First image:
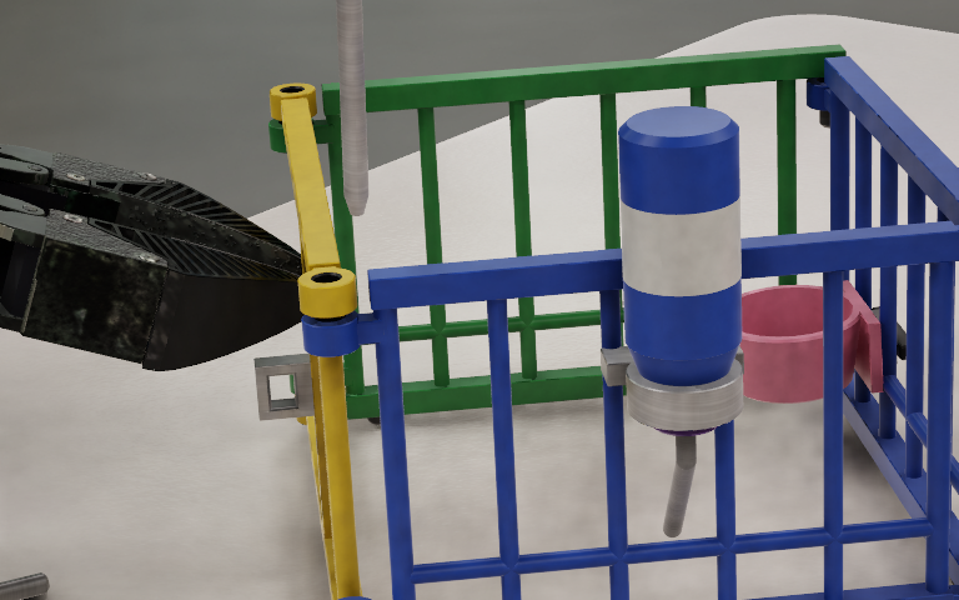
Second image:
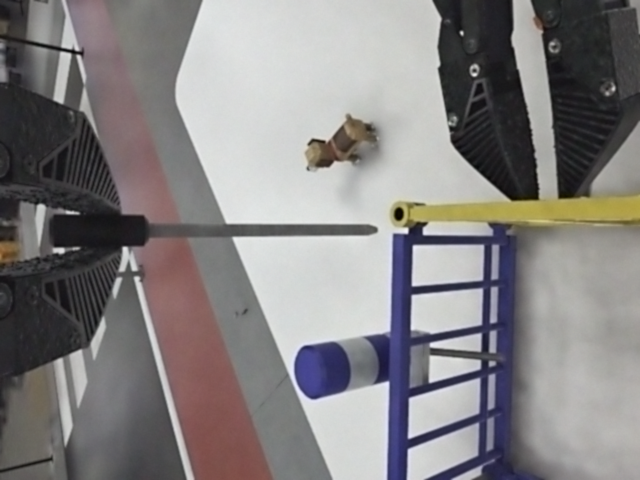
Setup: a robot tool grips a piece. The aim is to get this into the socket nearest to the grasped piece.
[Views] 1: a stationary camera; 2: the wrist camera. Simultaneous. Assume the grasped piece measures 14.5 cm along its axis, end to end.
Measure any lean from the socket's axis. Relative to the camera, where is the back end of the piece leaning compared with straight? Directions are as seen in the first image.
Toward the camera
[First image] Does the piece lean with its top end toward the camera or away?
toward
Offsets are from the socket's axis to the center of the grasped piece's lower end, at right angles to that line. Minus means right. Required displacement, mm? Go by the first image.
8.5 mm
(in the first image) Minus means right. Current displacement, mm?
-8.5 mm
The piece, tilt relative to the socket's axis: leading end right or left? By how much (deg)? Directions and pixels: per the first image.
Left, 1 deg
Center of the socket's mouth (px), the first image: (326, 277)
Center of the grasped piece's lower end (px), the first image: (357, 212)
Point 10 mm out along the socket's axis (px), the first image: (323, 238)
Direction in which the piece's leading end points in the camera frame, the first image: [0.01, 0.85, 0.53]
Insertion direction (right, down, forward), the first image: [0.05, 0.93, 0.36]
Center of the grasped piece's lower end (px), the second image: (376, 229)
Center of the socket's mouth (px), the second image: (398, 214)
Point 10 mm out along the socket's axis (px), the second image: (385, 213)
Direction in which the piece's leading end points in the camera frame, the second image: [0.90, -0.01, 0.44]
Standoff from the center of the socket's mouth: 15.9 mm
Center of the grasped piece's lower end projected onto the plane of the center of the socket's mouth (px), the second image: (398, 230)
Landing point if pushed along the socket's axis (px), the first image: (361, 274)
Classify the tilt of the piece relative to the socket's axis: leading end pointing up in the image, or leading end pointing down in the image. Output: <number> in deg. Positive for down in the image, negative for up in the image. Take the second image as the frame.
-1
